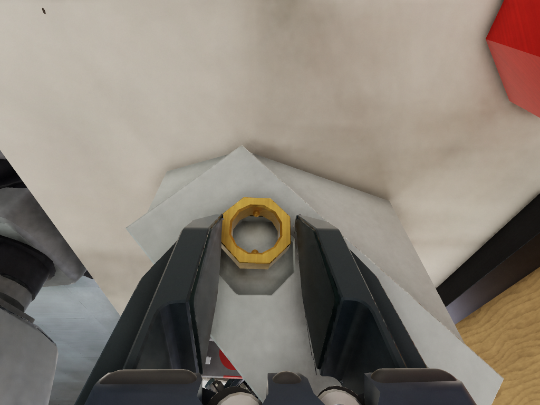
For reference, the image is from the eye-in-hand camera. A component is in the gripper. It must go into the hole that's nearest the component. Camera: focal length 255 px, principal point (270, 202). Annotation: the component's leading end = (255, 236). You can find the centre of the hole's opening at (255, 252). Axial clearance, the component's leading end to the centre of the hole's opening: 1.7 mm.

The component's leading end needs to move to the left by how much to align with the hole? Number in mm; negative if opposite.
-0.1

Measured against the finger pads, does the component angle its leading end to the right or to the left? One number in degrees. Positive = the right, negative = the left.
-0.4

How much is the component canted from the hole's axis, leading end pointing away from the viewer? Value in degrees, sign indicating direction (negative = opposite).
-0.4

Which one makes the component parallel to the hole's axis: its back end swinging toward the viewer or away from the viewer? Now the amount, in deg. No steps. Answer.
toward, 0.4°

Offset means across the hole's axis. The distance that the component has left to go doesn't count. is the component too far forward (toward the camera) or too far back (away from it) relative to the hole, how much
too far back, 6.5 mm

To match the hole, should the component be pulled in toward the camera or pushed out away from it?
Pulled in

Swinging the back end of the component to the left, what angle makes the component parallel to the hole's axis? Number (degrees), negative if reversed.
1.9
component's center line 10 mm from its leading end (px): (256, 228)
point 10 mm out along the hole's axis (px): (255, 246)
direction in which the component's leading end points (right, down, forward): [-0.08, 0.45, 0.89]
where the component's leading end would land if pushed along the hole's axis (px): (255, 237)
